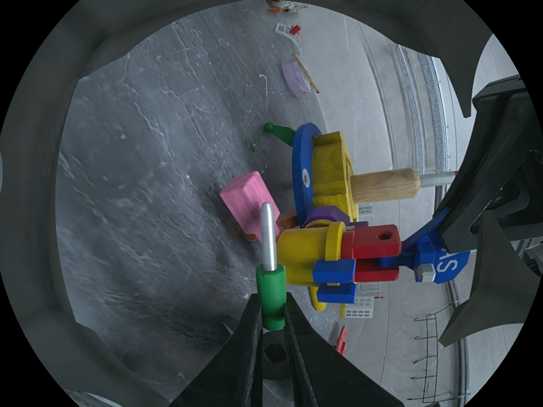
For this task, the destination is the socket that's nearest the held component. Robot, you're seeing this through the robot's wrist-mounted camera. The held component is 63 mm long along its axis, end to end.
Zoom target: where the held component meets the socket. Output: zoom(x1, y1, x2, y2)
zoom(180, 227, 360, 407)
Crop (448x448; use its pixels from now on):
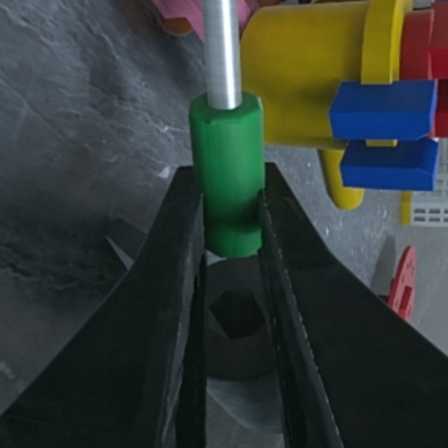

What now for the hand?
Tilt the held component's rear end 14 deg left and 4 deg to the near side, pivoting on its leading end. Shift the held component 6.3 mm left. Then push it straight in.

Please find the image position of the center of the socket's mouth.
(238,312)

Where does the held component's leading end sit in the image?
(233,240)

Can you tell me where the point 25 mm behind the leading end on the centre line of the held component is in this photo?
(227,143)

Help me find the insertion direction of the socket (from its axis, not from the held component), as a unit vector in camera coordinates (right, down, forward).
[0.26, 0.93, 0.26]

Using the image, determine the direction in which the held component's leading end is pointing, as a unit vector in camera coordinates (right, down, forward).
[0.05, 0.99, 0.13]

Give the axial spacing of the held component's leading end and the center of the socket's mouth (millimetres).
27.8

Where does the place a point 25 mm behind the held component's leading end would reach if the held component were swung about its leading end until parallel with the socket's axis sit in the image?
(197,157)

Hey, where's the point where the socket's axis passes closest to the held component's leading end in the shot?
(205,251)

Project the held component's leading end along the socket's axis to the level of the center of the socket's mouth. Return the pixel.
(262,302)
